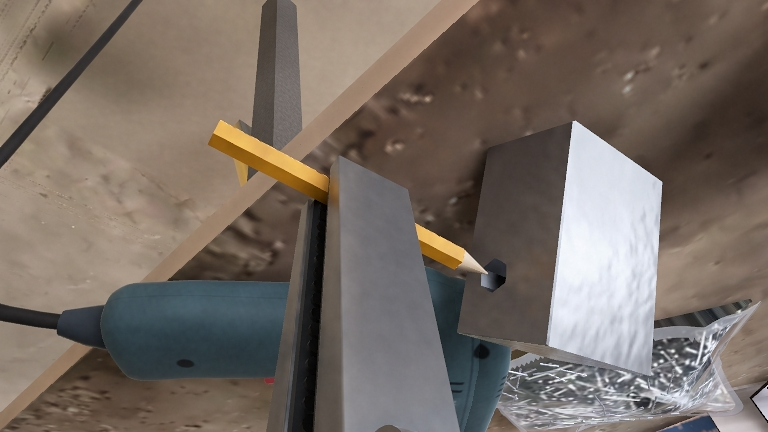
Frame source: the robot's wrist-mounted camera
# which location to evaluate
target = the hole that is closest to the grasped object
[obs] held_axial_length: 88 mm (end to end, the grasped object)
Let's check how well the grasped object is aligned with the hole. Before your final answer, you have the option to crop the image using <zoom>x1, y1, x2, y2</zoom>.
<zoom>410, 210, 550, 350</zoom>
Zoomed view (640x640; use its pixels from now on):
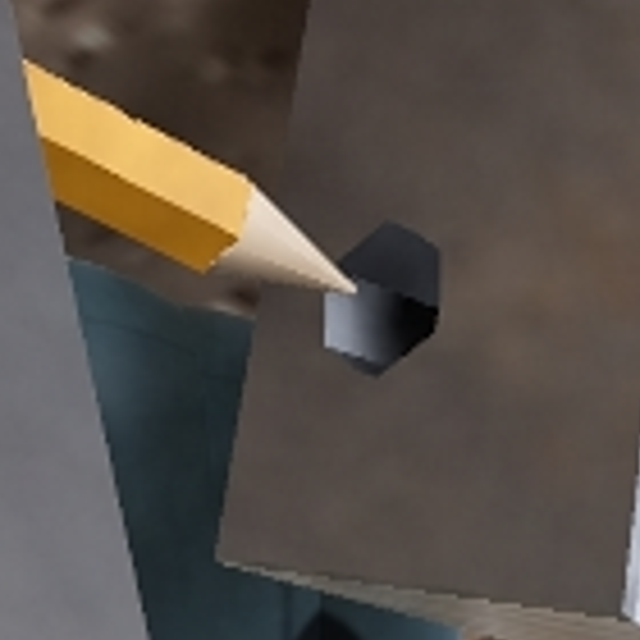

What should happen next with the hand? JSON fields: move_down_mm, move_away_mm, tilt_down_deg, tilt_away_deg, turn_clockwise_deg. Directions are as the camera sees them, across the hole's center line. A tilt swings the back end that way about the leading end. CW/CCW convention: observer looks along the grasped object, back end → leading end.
{"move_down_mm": -0.3, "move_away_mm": 1.6, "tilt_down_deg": 6, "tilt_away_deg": -9, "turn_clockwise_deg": 0}

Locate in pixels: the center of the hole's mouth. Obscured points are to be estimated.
(381, 298)

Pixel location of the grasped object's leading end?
(352, 291)

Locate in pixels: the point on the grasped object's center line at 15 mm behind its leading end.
(179, 201)

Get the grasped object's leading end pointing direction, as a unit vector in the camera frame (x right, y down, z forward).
[0.83, 0.43, 0.35]

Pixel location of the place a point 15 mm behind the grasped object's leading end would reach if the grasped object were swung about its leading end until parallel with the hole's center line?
(189, 229)

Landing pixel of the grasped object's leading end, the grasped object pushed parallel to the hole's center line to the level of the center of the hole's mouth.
(395, 307)

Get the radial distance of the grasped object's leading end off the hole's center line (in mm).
1.6 mm
